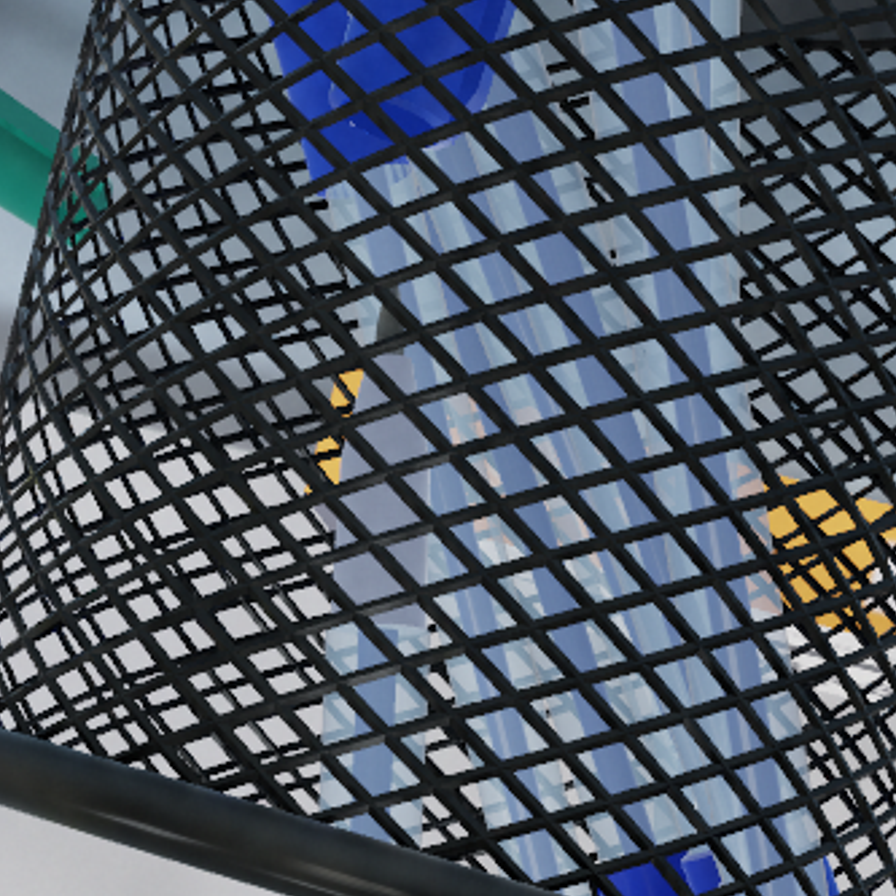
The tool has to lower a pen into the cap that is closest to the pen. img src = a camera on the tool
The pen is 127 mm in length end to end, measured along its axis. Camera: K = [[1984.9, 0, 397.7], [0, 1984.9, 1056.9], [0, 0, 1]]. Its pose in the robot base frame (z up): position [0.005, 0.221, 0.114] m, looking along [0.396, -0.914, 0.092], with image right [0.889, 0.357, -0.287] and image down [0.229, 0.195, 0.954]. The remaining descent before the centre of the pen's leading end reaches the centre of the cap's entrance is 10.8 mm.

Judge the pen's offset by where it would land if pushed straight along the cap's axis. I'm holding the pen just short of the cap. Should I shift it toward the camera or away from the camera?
I should shift it away from the camera.

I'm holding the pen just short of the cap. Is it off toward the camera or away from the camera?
It's off toward the camera.

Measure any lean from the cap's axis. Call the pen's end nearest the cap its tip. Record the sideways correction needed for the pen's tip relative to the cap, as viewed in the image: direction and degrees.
Right, 14°

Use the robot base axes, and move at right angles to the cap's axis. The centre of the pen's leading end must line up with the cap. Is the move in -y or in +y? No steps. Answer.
-y

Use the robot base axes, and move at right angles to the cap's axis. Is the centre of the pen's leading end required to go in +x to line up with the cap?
No

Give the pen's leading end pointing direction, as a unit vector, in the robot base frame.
[-0.23, -0.09, -0.97]

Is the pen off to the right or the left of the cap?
It's off to the right.

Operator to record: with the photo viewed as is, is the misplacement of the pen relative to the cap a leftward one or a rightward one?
Rightward

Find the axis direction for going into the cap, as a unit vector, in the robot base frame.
[0.00, 0.00, -1.00]
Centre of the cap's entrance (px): [390, 122]
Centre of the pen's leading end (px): [393, 272]
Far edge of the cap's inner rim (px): [385, 140]
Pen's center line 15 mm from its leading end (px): [383, 488]
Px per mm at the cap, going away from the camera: 4.9
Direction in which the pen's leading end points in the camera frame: [0.04, -0.99, -0.09]
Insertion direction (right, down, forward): [0.29, -0.95, -0.09]
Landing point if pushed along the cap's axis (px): [436, 121]
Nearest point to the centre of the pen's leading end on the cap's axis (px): [347, 271]
